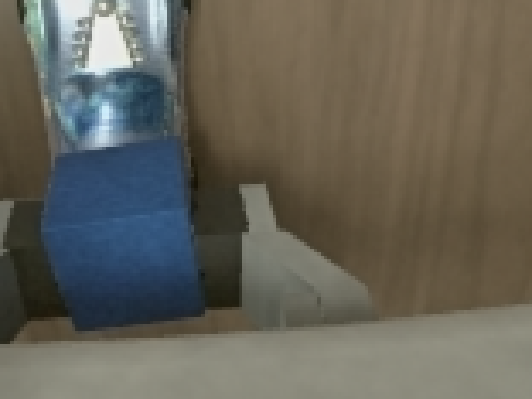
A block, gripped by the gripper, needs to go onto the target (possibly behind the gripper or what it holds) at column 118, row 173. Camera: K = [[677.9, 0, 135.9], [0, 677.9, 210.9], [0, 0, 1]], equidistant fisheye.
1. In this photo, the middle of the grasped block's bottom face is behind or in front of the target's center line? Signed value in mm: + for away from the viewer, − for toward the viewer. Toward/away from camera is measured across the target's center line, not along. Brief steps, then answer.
Leading end at [128, 196], target at [118, 173]
Gap along the axis ≈ 2.0 mm
Pushed straight on, it lands at [128, 190]
Its miss has a component of 16.5 px away from the viewer
Scale that way ≈ 4.07 px/mm
Offset = 16.5 / 4.07 = 4.1 mm
Answer: 4.1

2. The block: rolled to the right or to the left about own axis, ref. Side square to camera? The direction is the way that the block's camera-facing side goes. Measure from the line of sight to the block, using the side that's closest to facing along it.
Left

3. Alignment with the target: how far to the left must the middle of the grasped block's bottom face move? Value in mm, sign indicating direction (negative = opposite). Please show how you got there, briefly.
Leading end at [128, 196], target at [118, 173]
Gap along the axis ≈ 2.0 mm
Pushed straight on, it lands at [128, 190]
Its miss has a component of 10.2 px to the right
Scale that way ≈ 4.89 px/mm
Offset = 10.2 / 4.89 = 2.1 mm
Answer: 2.1

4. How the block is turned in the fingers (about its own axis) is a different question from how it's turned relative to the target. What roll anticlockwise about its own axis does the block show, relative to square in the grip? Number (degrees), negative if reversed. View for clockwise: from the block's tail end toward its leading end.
6

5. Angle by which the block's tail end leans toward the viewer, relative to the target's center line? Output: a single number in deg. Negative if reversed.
0

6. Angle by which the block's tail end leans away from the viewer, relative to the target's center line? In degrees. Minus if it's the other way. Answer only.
0

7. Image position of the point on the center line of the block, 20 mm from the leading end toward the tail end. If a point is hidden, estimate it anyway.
[127, 259]

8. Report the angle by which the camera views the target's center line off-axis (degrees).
33°

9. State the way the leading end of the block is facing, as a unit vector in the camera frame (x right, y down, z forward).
[0.00, -0.59, 0.81]

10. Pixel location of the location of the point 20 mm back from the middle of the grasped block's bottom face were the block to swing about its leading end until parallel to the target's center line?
[128, 259]
